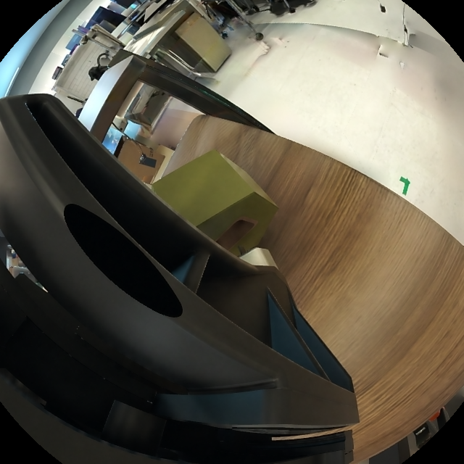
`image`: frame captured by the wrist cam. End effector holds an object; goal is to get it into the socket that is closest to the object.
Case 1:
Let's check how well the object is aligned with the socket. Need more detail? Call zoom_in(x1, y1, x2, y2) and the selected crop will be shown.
zoom_in(180, 190, 290, 300)
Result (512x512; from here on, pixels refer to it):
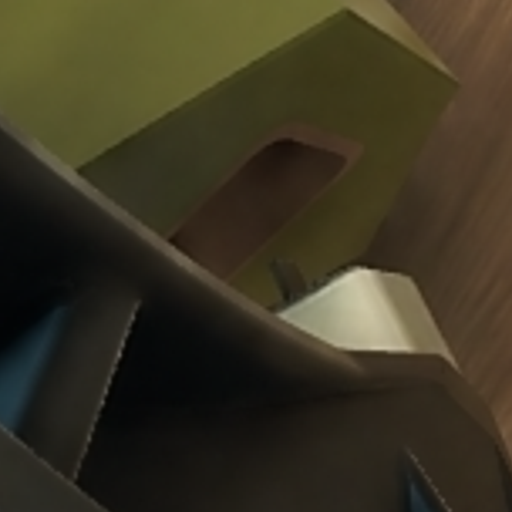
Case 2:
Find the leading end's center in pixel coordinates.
x=247, y=286
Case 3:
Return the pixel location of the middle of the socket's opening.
x=219, y=241
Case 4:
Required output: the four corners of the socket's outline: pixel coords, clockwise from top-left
x=77, y=328, x=274, y=134, x=355, y=158, x=178, y=323
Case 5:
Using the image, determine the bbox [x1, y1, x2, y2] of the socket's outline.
[77, 134, 355, 328]
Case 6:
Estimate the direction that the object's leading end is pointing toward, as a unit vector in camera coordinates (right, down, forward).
[-0.40, -0.82, 0.41]
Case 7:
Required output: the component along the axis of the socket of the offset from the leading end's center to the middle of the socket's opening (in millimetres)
7.7 mm
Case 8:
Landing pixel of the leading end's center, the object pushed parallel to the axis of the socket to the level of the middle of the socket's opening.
x=217, y=243
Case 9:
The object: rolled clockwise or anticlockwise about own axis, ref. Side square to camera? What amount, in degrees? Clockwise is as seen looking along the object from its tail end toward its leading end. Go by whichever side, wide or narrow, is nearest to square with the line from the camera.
anticlockwise, 28°
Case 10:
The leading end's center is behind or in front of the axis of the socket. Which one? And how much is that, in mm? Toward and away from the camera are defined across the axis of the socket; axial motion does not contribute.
in front, 0.2 mm
